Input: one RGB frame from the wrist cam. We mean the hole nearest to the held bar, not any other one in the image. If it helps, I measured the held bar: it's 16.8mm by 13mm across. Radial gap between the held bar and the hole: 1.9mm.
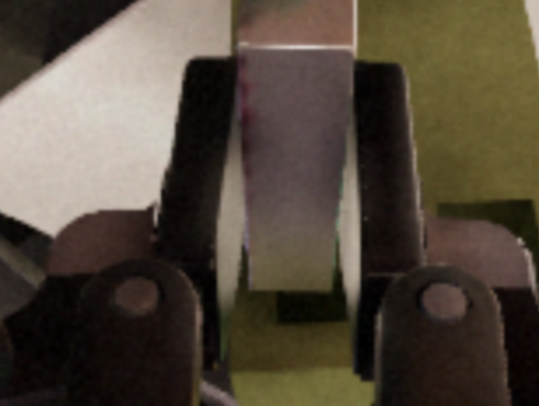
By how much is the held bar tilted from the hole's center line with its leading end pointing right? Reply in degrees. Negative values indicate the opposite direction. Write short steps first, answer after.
Leading end at (292,246)
50 mm back along its center line: (296,40)
If it were straight, that would be at (271,45)
The difference has a component of 24.6 px right
At about 8.45 px/mm, that's 24.6 / 8.45 = 2.9 mm
Its rear end leans asin(2.9 / 50) = 3° that way, so its leading end points left
Answer: -3
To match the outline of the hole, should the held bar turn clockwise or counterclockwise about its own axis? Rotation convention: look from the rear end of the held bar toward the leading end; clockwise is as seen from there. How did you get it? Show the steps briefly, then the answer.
Across its leading end, its midline runs from (251,244) to (332,247)
Matched to the hole, that would run from (251,247) to (332,245)
So it's rolled about 4° clockwise
Answer: counterclockwise
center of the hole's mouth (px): (318,264)
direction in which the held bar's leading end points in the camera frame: [-0.01, 0.56, 0.83]
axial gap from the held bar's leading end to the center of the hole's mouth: 3.5 mm
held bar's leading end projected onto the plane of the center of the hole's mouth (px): (293,256)
